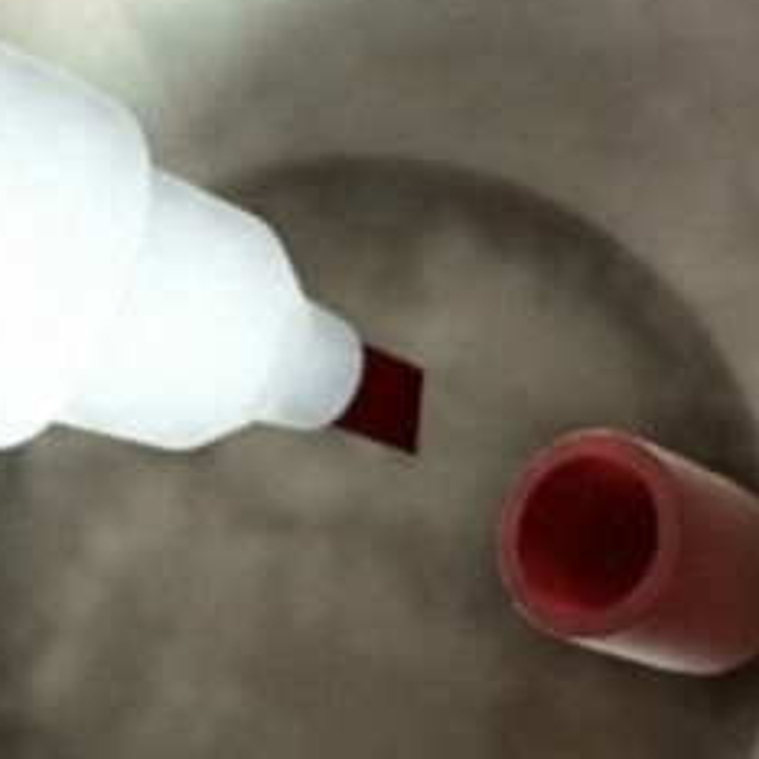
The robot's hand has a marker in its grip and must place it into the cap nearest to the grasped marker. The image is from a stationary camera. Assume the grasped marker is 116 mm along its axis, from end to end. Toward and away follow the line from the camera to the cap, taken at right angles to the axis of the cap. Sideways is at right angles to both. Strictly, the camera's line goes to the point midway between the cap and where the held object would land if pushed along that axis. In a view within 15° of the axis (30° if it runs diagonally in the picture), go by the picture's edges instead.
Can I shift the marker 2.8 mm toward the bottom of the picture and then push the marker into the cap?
Not yet. Swing the marker's tail end 2° toward the viewer, pivoting on its leading end. Then make that move, and push it straight in.
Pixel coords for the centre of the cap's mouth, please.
(585, 533)
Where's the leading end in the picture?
(405, 418)
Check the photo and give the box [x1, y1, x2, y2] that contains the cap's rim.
[517, 455, 658, 613]
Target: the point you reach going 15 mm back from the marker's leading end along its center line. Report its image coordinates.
(204, 343)
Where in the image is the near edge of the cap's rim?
(653, 561)
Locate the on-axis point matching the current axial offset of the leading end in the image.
(378, 460)
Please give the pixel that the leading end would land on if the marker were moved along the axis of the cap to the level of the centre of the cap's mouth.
(608, 503)
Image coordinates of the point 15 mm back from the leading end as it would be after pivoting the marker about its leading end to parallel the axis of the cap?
(212, 343)
